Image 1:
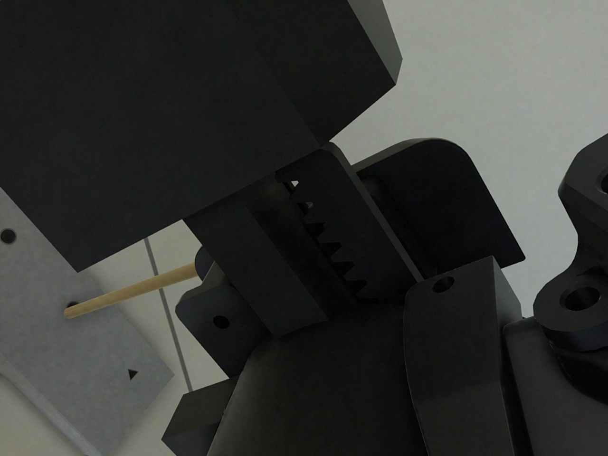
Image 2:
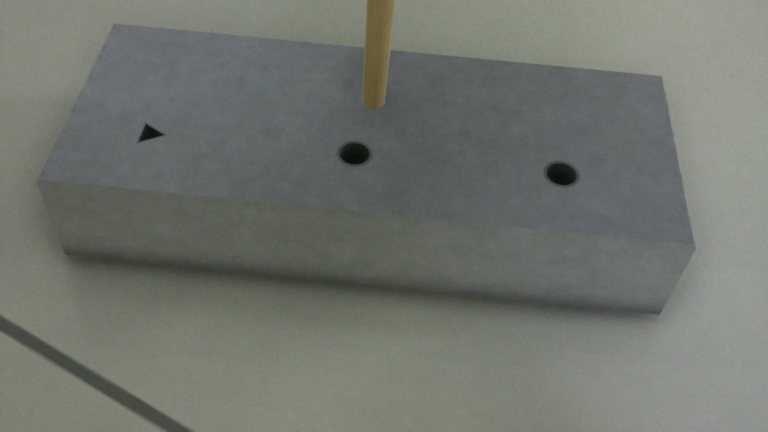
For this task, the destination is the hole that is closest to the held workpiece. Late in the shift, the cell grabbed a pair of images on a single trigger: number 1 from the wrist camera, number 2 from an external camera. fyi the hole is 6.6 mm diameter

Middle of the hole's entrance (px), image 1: [73, 308]
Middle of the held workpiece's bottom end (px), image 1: [67, 313]
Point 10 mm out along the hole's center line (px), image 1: [82, 308]
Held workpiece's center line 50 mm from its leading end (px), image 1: [133, 290]
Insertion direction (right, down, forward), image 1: [-0.69, 0.12, 0.71]
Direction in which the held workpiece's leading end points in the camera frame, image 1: [-0.77, 0.27, 0.58]
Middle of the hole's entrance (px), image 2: [354, 153]
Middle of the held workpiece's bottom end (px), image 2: [373, 101]
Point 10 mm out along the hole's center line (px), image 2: [355, 120]
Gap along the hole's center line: 0.010 m
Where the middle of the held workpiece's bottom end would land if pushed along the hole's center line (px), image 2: [371, 133]
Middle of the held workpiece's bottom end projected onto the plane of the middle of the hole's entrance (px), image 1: [59, 314]

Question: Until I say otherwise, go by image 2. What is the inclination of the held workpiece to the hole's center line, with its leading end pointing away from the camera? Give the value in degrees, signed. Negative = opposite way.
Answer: 12.0

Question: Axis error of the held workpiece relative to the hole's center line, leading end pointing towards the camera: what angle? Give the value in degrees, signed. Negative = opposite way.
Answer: -12.0

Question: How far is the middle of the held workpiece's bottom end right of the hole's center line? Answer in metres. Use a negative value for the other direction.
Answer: 0.004

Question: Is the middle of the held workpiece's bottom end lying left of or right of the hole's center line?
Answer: Right

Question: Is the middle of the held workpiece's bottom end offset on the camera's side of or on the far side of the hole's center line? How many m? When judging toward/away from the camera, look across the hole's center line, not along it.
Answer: Far side, 0.006 m

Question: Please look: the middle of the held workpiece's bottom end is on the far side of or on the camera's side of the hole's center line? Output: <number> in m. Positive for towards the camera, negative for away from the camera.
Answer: -0.006
